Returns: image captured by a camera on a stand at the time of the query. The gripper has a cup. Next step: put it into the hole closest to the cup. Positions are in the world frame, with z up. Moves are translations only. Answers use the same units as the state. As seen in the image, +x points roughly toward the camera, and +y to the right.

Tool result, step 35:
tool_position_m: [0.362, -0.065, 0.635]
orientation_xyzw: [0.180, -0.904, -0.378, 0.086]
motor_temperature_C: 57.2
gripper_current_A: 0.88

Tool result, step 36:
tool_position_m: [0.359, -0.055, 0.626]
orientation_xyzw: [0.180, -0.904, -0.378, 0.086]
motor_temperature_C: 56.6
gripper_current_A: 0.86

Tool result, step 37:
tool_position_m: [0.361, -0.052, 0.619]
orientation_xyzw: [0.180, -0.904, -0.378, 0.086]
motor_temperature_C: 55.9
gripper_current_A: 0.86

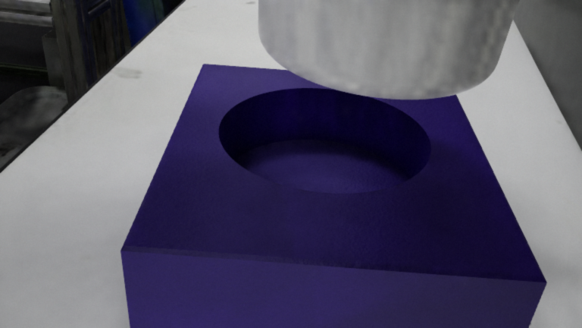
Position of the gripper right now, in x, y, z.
[0.361, -0.052, 0.619]
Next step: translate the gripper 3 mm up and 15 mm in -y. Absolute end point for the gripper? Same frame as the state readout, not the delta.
[0.361, -0.067, 0.622]
